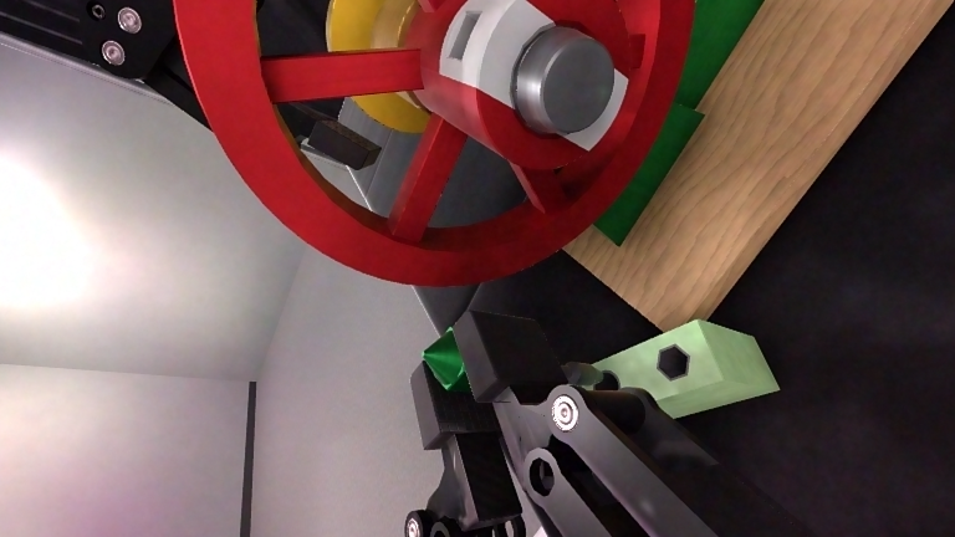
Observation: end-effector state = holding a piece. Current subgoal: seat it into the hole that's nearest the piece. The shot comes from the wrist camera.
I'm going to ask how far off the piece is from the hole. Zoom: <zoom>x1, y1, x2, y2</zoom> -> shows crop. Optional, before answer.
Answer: <zoom>540, 310, 670, 440</zoom>
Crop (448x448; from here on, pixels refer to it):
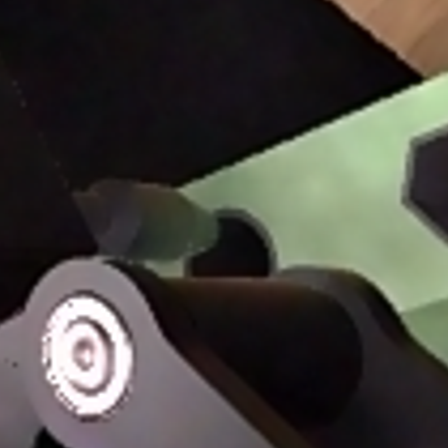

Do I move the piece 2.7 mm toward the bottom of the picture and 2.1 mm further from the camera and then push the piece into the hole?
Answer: Yes. It's already straight, so go ahead.

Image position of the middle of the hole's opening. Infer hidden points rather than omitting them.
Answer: (229, 266)

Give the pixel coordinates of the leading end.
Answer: (205, 230)

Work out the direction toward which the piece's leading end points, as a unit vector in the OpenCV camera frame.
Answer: [0.80, 0.23, 0.55]

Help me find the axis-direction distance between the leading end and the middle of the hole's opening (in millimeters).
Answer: 6.0 mm

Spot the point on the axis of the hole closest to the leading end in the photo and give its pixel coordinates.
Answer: (183, 260)

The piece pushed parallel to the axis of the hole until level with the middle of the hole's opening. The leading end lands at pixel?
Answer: (251, 236)

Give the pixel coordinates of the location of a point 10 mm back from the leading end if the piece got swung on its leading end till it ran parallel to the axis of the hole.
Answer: (123, 218)

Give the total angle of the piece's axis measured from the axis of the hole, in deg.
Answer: 0.5°
